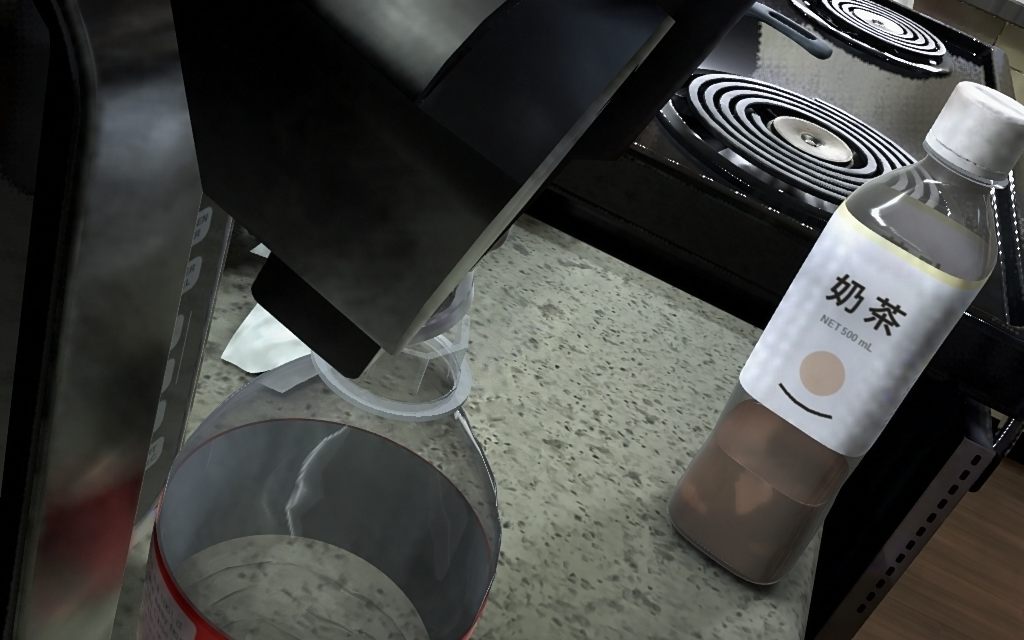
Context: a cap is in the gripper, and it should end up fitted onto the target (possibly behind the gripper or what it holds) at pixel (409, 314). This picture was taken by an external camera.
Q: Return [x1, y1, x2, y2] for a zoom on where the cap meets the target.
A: [220, 150, 520, 450]
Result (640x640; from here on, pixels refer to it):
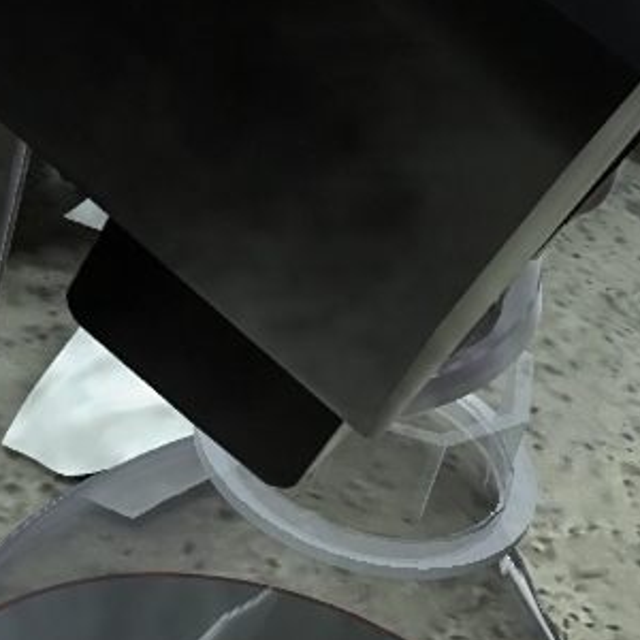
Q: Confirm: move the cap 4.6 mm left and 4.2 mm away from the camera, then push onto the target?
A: No. That move goes the wrong way. Swing the cap's upper end 16° right and 11° away from the camera, pivoting on its bottom. Shift the cap 4.6 mm right and 4.2 mm away from the camera. Then push it straight on.
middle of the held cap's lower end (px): [359, 301]
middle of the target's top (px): [404, 351]
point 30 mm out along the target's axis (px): [516, 31]
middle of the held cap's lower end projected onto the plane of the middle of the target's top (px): [339, 361]
